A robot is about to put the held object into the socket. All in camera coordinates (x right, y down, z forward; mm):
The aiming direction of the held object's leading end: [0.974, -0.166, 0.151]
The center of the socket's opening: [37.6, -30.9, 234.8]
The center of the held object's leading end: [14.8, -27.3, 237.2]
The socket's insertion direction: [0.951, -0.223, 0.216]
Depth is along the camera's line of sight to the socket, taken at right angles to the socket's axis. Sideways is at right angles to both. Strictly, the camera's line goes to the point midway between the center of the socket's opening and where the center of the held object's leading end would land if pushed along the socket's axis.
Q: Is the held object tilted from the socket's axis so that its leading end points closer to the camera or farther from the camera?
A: Closer
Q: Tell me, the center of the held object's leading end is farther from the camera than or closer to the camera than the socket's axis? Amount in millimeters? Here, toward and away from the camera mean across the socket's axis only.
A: 7.4 mm farther
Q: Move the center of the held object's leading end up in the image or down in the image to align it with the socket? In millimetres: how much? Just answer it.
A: 1.0 mm down
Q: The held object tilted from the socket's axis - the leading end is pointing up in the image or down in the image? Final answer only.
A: Down
